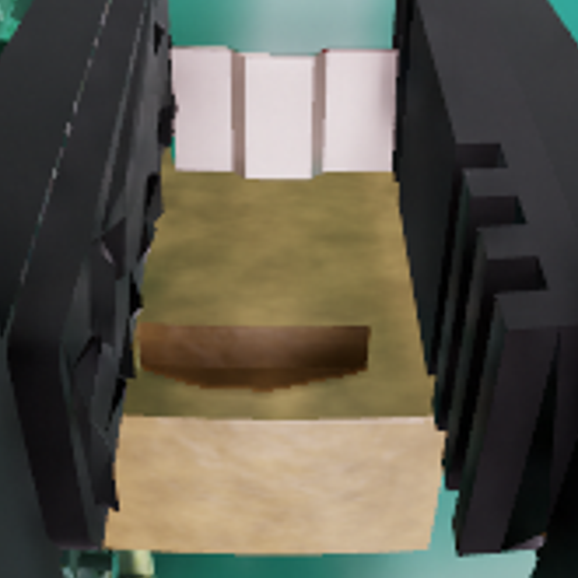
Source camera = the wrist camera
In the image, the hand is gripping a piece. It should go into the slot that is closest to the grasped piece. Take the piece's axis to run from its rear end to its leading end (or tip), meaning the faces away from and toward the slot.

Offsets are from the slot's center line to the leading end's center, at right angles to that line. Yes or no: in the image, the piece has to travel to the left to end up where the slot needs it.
Yes
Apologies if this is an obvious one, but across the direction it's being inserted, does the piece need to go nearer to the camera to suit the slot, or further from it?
further
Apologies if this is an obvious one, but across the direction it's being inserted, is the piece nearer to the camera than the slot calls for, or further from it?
nearer
